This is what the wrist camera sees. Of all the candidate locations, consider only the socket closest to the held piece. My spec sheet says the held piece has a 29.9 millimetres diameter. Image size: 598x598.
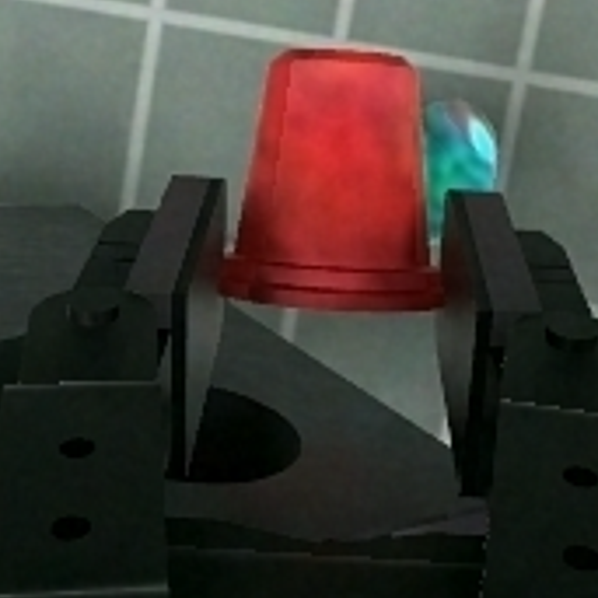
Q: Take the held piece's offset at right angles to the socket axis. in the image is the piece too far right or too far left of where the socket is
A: too far right

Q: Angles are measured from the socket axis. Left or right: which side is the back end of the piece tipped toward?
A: Left

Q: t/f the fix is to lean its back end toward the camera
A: true
